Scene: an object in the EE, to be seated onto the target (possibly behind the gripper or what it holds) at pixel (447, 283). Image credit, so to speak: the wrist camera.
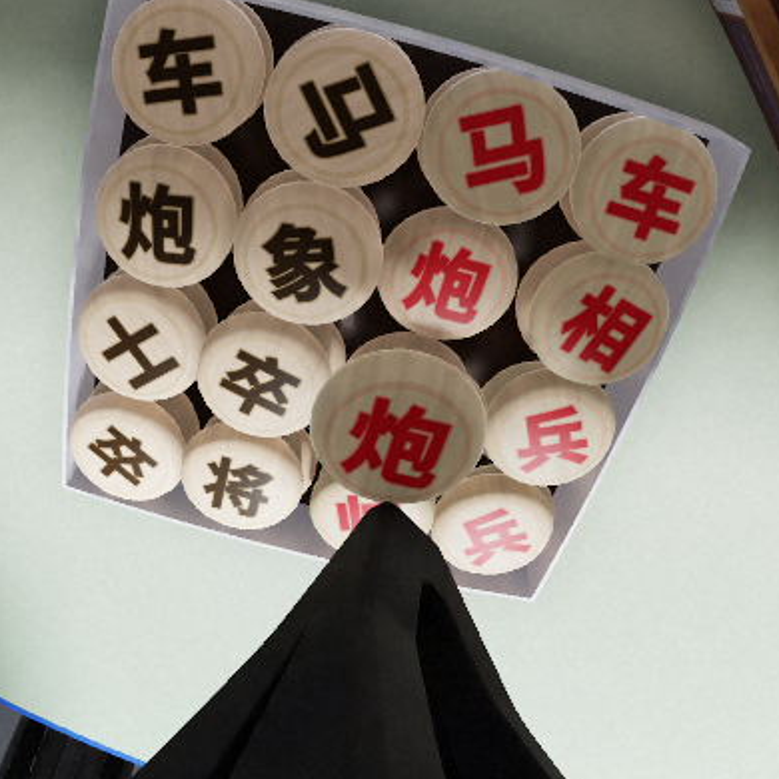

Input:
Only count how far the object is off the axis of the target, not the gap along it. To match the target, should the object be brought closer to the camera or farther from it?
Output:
Closer

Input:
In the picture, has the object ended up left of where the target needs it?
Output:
Yes
